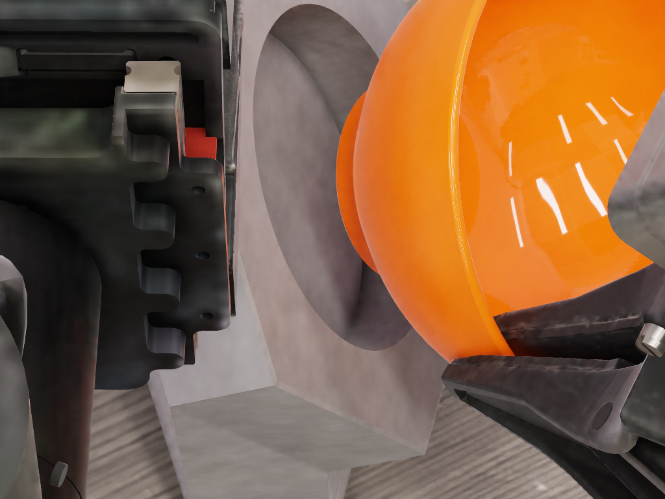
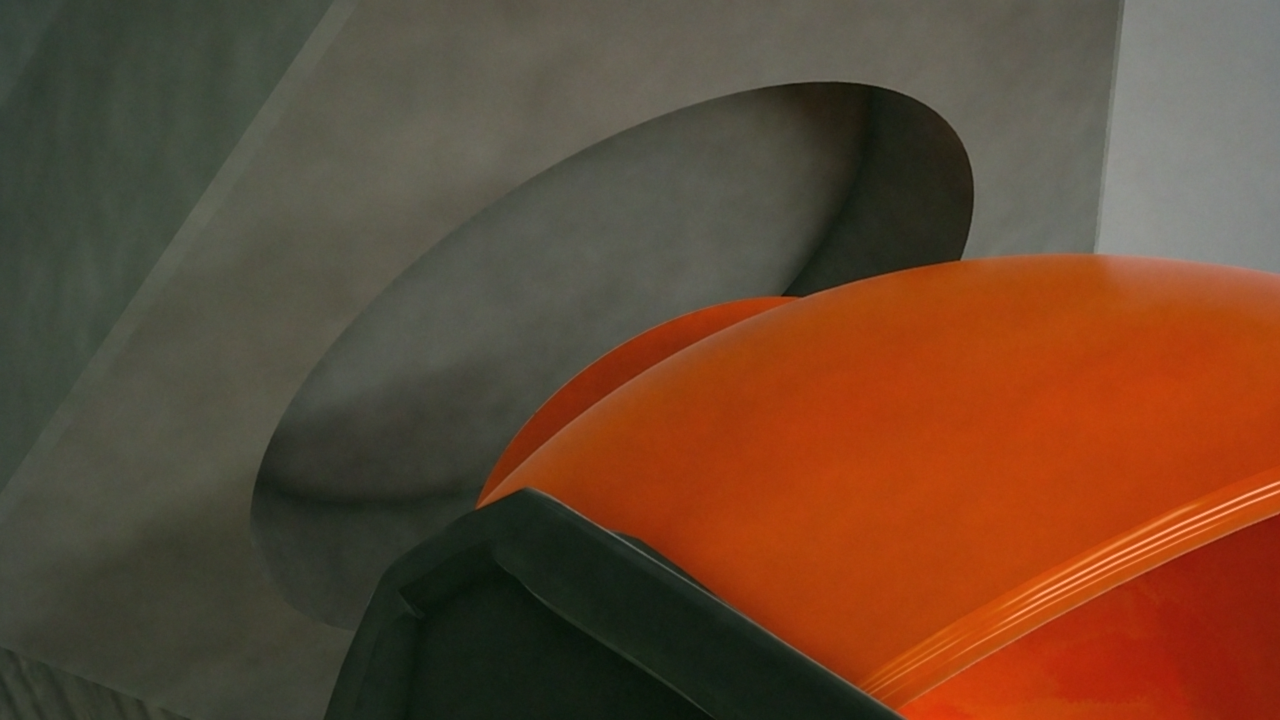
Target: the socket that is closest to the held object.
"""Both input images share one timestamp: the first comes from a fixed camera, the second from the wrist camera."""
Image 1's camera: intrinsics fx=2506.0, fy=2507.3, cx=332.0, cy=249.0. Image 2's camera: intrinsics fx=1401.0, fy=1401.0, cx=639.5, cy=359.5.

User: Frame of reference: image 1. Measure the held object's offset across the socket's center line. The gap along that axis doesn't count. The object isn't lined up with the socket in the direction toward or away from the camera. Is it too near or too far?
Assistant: Too near

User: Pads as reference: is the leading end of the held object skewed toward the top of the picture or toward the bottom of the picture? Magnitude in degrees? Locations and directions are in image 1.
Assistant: down, 13°

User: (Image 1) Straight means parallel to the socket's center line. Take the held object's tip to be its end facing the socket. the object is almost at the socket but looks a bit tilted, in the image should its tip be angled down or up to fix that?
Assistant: its tip should be angled down.

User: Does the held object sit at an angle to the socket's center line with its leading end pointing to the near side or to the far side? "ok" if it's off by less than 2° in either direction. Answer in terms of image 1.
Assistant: far side

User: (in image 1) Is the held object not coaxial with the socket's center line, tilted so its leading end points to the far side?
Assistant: yes

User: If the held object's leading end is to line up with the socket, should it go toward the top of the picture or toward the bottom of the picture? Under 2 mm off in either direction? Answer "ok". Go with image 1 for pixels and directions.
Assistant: up

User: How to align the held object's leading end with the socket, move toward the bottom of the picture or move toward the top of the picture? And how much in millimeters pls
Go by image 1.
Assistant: up, 3.9 mm
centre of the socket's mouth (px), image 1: (346, 176)
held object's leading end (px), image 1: (395, 181)
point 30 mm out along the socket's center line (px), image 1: (455, 149)
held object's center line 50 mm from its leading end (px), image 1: (571, 169)
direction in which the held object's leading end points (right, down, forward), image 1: [-0.79, 0.04, 0.61]
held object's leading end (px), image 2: (693, 487)
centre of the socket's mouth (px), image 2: (639, 398)
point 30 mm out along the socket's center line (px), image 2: (786, 626)
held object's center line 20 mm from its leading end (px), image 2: (790, 637)
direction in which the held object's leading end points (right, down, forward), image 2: [-0.41, -0.62, 0.67]
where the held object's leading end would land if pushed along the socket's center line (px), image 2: (622, 377)
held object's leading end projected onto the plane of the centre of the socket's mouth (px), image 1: (341, 193)
